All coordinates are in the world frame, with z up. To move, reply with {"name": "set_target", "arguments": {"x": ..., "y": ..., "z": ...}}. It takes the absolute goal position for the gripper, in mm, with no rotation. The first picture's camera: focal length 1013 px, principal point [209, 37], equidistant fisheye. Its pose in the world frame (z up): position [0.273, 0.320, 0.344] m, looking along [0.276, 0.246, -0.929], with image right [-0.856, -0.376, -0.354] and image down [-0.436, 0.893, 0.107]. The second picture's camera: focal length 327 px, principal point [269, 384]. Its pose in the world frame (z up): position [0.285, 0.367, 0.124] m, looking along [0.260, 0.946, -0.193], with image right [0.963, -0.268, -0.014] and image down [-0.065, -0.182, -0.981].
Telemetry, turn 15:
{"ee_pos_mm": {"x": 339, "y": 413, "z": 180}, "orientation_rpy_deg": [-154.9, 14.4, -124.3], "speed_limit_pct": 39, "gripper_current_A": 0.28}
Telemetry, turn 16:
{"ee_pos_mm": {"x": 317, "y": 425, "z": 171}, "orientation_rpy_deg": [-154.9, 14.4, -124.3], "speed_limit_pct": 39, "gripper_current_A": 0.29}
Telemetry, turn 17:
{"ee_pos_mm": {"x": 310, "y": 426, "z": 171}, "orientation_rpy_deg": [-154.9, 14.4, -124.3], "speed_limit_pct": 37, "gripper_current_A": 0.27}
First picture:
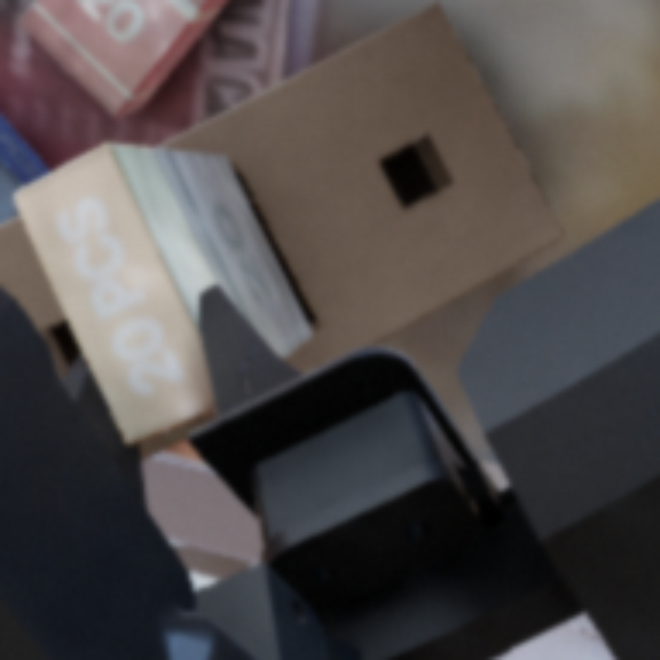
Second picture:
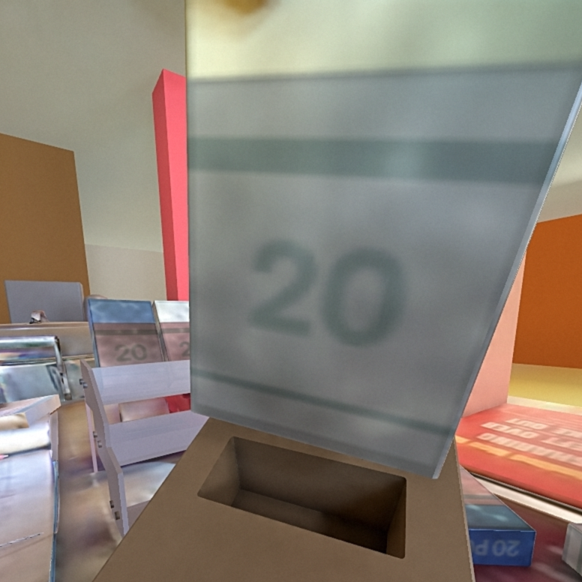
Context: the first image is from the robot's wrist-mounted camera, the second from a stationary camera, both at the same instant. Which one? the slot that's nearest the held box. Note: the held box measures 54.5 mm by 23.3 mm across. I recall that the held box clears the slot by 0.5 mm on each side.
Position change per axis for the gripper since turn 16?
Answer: {"x": -7, "y": 1, "z": 0}
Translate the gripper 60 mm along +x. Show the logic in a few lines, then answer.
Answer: Now at {"x": 310, "y": 426, "z": 171}
Move by {"x": 60, "y": 0, "z": 0}
x: 310 + 60 = 370
y: 426 + 0 = 426
z: 171 + 0 = 171
So: {"name": "set_target", "arguments": {"x": 370, "y": 426, "z": 171}}
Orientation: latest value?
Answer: [-154.9, 14.4, -124.3]
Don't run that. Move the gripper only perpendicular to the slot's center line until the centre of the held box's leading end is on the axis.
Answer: {"name": "set_target", "arguments": {"x": 308, "y": 425, "z": 170}}
